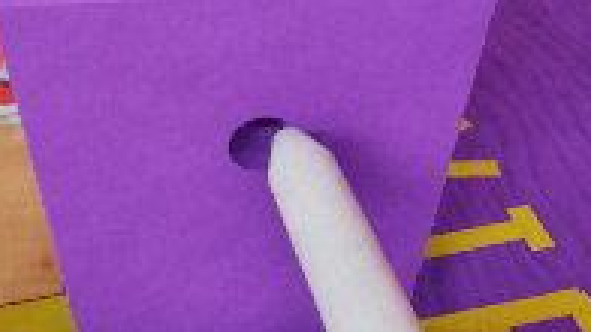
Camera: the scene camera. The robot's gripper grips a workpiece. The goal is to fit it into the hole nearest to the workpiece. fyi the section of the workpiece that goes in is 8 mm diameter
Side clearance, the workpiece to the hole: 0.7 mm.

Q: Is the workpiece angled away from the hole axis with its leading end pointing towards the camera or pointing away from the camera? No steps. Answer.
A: Towards
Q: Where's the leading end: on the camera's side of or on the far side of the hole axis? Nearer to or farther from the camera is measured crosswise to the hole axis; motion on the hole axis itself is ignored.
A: Camera's side
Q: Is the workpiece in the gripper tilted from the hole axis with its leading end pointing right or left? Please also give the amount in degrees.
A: Left, 6 degrees
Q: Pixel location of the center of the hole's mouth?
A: (263, 144)
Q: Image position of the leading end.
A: (287, 137)
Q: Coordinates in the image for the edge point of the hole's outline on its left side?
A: (229, 153)
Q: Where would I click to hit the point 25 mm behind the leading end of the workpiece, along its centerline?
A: (365, 312)
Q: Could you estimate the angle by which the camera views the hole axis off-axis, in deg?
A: 42 degrees
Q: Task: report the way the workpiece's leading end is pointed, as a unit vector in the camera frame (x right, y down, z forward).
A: [-0.26, -0.61, 0.75]
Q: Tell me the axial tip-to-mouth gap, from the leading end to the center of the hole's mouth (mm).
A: 5 mm
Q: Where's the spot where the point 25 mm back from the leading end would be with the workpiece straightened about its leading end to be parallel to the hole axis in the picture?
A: (339, 315)
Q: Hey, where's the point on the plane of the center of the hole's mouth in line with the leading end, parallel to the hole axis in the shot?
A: (279, 112)
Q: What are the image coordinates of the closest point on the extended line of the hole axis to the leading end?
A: (270, 170)
